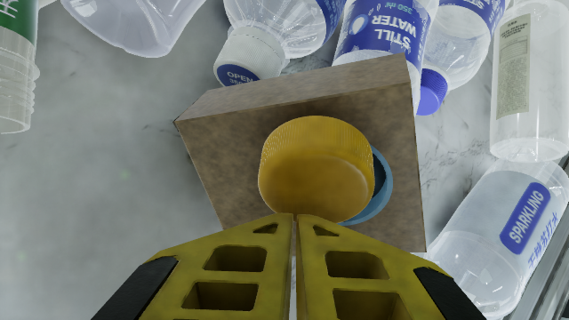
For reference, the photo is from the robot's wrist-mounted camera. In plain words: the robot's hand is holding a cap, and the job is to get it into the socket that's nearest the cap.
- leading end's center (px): [316, 160]
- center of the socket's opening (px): [334, 182]
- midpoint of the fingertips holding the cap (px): [295, 221]
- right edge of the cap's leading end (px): [370, 166]
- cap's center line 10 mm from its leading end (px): [315, 186]
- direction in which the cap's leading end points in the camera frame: [0.09, -0.67, 0.74]
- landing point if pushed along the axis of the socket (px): [321, 142]
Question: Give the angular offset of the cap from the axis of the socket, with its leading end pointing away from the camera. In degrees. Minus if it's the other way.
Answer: -9
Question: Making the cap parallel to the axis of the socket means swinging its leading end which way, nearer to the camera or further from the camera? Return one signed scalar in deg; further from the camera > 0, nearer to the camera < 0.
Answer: 9
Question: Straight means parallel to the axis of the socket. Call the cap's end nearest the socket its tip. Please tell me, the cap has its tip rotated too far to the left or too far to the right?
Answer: Too far to the left.
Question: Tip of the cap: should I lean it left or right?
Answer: Right.
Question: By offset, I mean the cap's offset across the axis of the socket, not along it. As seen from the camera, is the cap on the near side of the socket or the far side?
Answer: near
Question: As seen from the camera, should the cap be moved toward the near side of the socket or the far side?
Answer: far
